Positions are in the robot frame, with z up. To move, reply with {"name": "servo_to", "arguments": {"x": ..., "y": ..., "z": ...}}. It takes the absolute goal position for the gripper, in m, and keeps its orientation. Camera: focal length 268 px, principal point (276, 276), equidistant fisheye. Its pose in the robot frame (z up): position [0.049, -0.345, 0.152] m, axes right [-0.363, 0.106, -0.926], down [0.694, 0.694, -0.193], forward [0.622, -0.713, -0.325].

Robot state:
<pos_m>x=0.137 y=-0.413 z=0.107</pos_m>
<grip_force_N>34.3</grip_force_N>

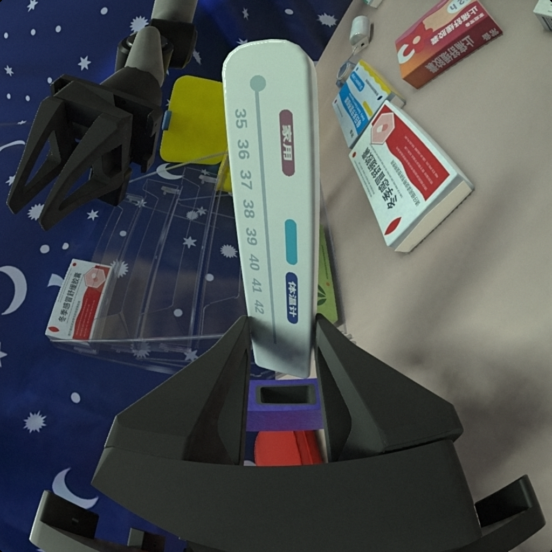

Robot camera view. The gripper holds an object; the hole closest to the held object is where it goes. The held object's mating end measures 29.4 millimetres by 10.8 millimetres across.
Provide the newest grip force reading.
34.3 N

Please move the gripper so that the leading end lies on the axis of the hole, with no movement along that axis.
{"name": "servo_to", "arguments": {"x": 0.137, "y": -0.408, "z": 0.108}}
